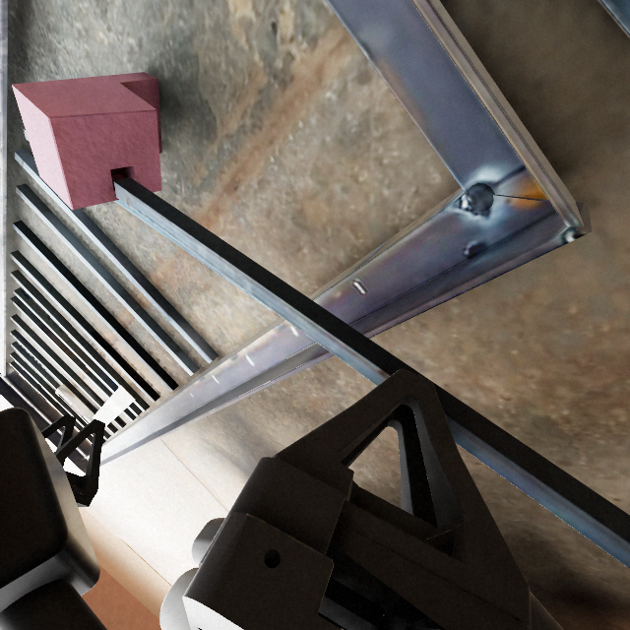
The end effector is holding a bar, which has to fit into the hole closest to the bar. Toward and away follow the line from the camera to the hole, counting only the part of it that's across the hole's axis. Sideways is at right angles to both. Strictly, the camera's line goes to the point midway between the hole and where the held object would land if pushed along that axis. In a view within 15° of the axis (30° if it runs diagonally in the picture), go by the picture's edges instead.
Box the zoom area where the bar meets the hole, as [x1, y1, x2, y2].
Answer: [50, 150, 150, 250]
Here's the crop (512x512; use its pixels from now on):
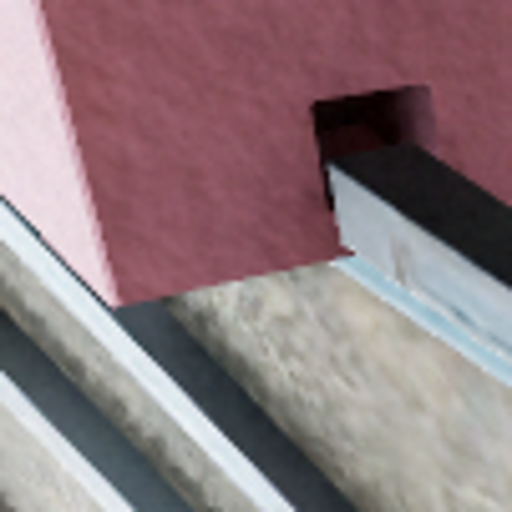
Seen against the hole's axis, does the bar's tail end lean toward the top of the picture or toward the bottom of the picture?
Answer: Up
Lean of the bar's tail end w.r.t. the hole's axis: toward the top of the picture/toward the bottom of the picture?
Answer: Up
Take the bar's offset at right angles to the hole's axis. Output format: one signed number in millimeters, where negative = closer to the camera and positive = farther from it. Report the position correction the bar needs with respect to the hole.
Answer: 1.7
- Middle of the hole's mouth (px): (379, 149)
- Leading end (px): (376, 191)
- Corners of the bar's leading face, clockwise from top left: (323, 157), (413, 138), (426, 224), (340, 245)
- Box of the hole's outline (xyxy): [309, 82, 444, 215]
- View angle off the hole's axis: 37°
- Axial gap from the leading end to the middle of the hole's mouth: 7.1 mm
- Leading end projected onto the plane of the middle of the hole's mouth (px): (345, 163)
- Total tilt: 5°
